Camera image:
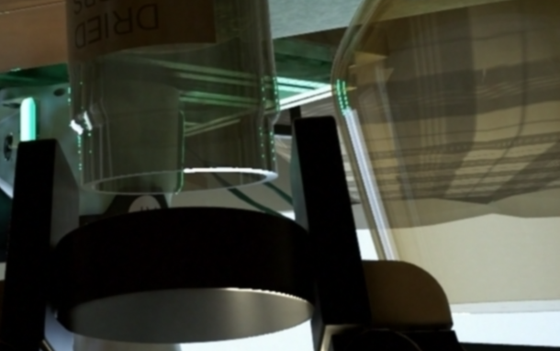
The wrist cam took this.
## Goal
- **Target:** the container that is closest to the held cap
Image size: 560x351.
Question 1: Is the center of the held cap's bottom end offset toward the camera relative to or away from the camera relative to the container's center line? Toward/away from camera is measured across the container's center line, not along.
toward

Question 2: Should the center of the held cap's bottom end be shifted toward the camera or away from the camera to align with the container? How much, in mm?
away, 14 mm

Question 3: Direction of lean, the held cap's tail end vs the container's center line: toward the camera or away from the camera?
toward

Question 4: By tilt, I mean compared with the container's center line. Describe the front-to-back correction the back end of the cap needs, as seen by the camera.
Leaning away from the camera
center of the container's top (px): (178, 183)
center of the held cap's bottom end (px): (182, 249)
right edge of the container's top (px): (278, 177)
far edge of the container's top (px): (179, 193)
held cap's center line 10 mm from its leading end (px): (185, 307)
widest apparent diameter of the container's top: 196 px
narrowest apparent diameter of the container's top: 22 px
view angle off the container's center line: 83 degrees
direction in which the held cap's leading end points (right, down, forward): [-0.02, -0.88, 0.48]
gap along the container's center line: 13 mm
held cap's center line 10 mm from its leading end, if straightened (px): (186, 308)
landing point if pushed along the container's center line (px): (177, 174)
